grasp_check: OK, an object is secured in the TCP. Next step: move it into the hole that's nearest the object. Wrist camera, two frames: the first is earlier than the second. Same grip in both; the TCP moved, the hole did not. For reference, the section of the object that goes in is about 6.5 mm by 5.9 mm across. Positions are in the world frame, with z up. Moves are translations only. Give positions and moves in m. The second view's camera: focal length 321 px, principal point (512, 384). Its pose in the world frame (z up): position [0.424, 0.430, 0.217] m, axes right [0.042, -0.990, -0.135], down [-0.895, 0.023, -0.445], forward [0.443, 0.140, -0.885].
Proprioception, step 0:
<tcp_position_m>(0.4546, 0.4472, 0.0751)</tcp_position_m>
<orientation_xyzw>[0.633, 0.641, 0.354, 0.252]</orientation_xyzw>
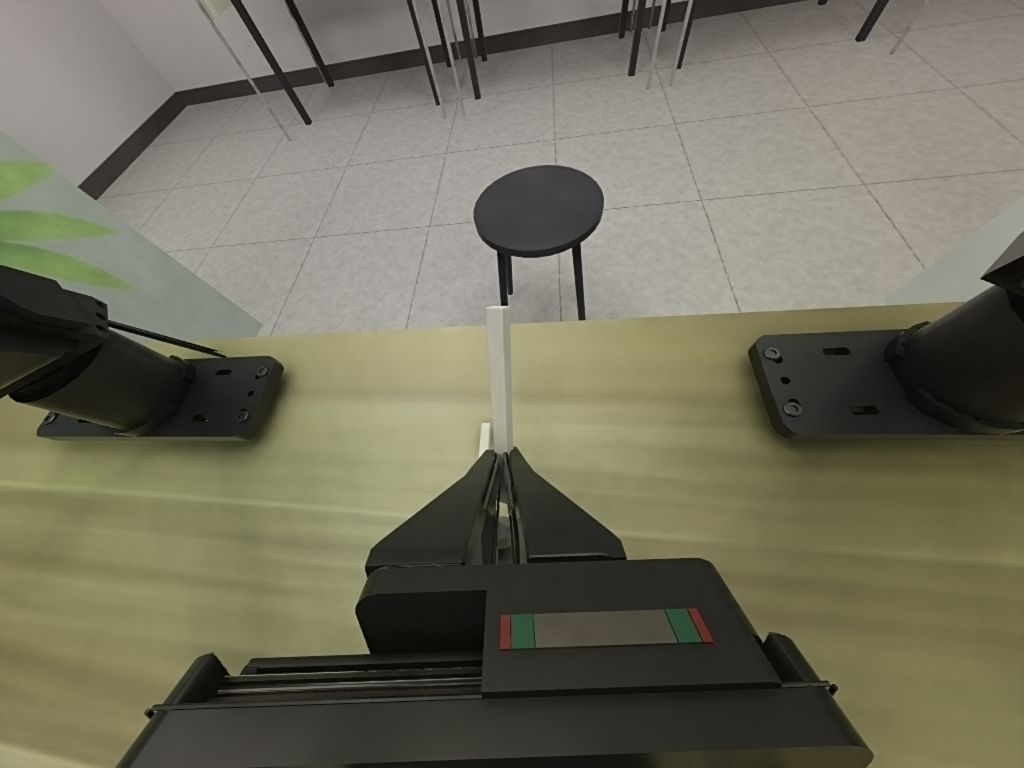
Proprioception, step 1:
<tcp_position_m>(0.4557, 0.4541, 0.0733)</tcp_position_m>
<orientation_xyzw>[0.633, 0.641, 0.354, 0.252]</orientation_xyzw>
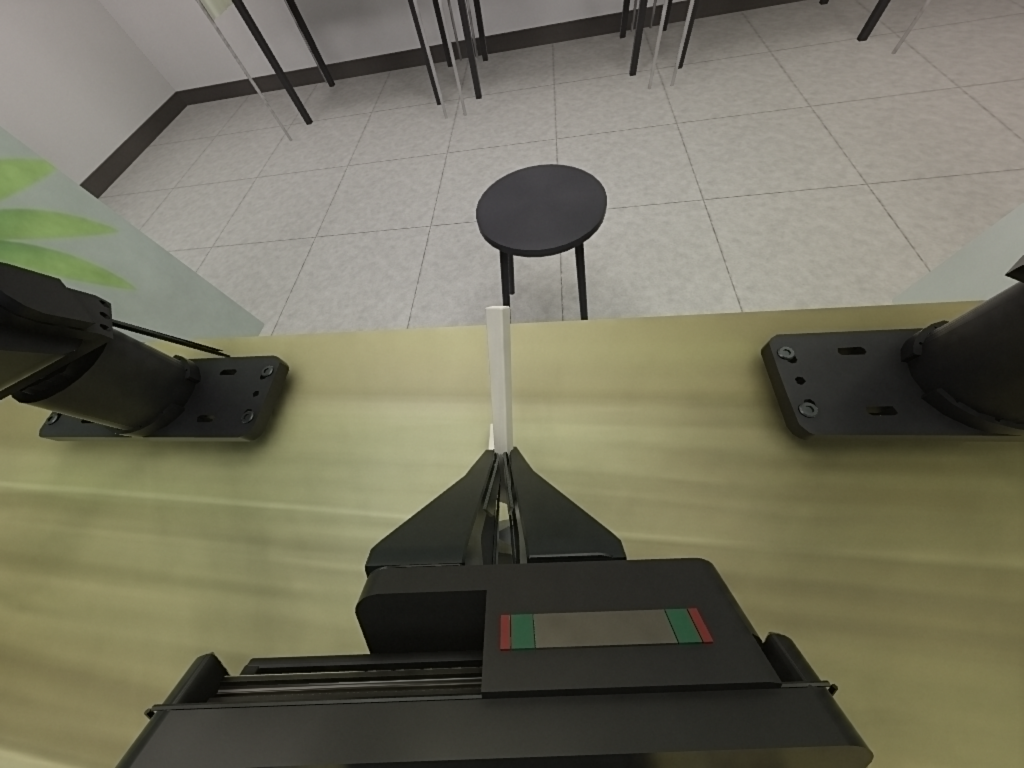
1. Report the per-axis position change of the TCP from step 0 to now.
(0.0011, 0.0069, -0.0018)
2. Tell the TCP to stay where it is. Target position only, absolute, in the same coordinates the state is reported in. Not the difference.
(0.4557, 0.4541, 0.0733)
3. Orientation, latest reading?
[0.633, 0.641, 0.354, 0.252]
